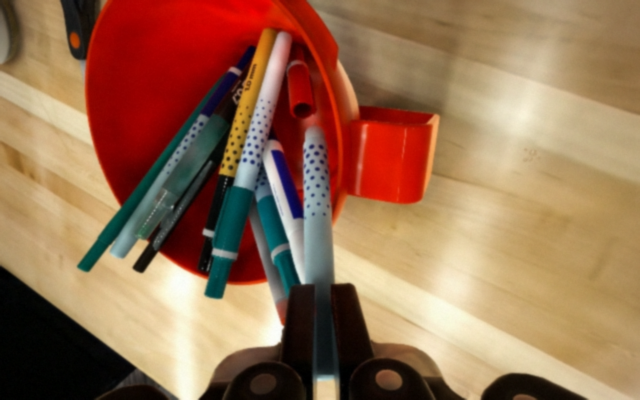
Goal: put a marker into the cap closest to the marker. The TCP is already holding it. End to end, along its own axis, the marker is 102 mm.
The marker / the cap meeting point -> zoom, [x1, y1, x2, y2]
[260, 30, 410, 180]
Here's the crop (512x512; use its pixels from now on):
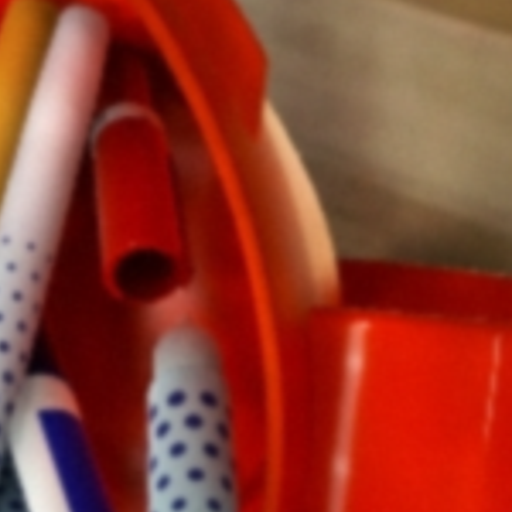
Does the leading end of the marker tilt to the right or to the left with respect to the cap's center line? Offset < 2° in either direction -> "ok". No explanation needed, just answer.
right
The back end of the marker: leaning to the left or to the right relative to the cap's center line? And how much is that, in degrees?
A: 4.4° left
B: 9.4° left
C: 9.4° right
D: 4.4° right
A
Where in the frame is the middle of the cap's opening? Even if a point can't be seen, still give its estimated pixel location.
[146, 275]
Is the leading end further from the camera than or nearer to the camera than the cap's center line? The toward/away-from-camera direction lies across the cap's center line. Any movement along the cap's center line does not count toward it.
nearer
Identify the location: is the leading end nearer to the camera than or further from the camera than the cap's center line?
nearer
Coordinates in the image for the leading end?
[186, 312]
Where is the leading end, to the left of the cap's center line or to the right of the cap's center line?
right
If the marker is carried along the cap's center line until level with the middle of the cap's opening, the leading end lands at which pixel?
[175, 238]
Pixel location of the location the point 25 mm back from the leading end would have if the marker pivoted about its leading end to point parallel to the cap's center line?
[207, 456]
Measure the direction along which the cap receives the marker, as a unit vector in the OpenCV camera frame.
[-0.11, -0.81, 0.58]
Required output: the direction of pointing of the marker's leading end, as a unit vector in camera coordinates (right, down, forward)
[-0.03, -0.81, 0.59]
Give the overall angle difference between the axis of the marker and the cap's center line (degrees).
4.5°
